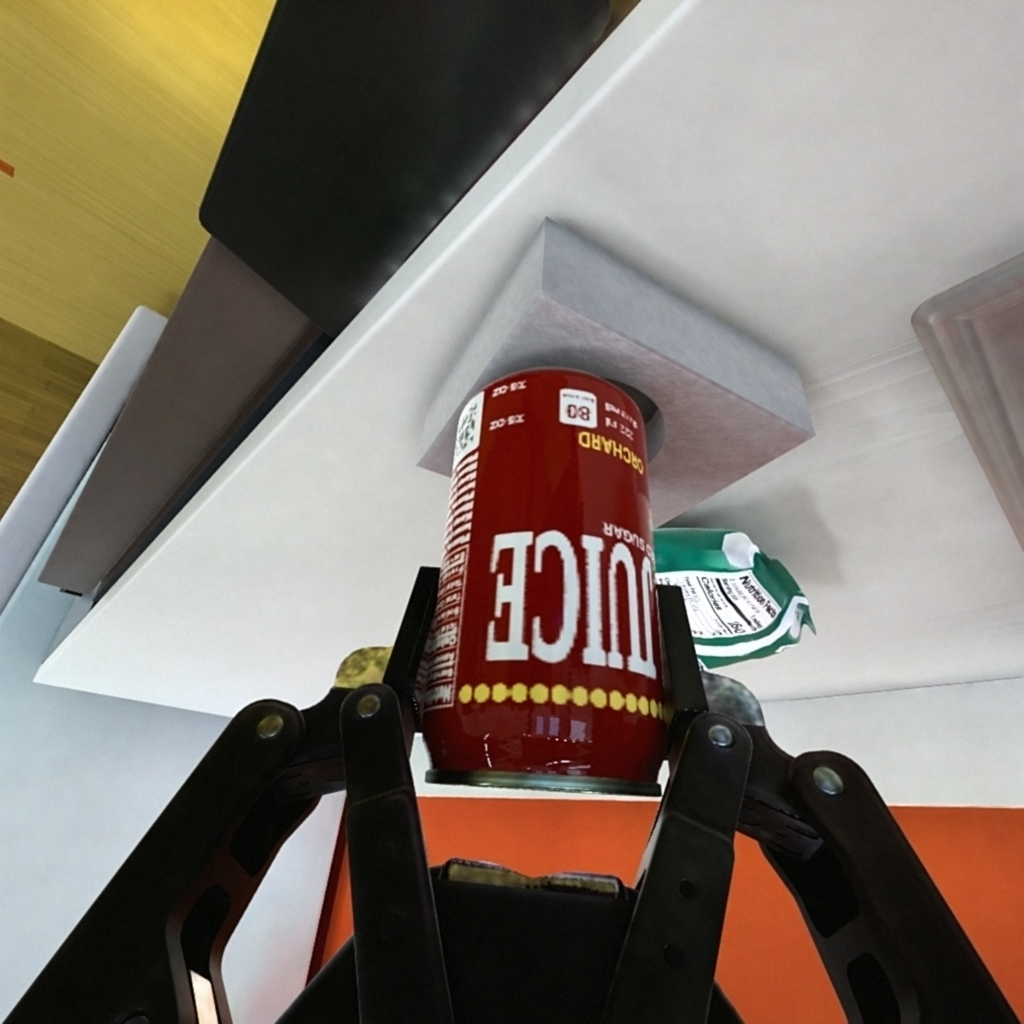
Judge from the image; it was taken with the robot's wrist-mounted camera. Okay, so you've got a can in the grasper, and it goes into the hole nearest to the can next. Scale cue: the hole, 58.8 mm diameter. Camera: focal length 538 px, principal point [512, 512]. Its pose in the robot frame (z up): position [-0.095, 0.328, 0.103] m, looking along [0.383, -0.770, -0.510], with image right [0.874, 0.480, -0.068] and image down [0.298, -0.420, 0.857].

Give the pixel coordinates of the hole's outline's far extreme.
[573, 486]
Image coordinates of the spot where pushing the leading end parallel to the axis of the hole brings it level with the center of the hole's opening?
[550, 411]
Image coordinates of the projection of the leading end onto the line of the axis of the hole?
[576, 445]
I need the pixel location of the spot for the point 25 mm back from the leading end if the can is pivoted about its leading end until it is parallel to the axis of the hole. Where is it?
[547, 484]
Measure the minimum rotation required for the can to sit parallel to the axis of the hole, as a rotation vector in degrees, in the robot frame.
[-2, -2, 0]
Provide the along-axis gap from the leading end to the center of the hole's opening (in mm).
3.1
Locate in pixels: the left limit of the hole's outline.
[490, 437]
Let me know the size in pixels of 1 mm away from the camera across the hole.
1.9
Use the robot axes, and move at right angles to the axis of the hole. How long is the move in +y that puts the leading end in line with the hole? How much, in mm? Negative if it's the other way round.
-7.0
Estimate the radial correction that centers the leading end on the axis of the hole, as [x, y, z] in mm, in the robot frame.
[14.5, -7.0, 0.0]
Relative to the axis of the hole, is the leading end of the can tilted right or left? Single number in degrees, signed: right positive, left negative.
-1
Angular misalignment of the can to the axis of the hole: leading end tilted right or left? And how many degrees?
1° left
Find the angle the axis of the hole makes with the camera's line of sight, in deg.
51
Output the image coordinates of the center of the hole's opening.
[576, 438]
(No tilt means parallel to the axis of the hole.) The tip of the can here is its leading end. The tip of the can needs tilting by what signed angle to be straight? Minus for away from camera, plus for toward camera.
-3°
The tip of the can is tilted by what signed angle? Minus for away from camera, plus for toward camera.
+3°
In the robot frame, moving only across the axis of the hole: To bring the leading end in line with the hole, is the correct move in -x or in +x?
+x
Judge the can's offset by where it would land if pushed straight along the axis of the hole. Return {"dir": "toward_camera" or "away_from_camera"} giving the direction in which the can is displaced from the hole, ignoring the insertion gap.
{"dir": "toward_camera"}
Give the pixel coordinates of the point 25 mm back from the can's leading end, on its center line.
[549, 487]
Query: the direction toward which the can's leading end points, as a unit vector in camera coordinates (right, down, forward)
[0.05, -0.88, 0.46]
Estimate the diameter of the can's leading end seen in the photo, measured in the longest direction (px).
157
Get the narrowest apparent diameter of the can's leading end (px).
97
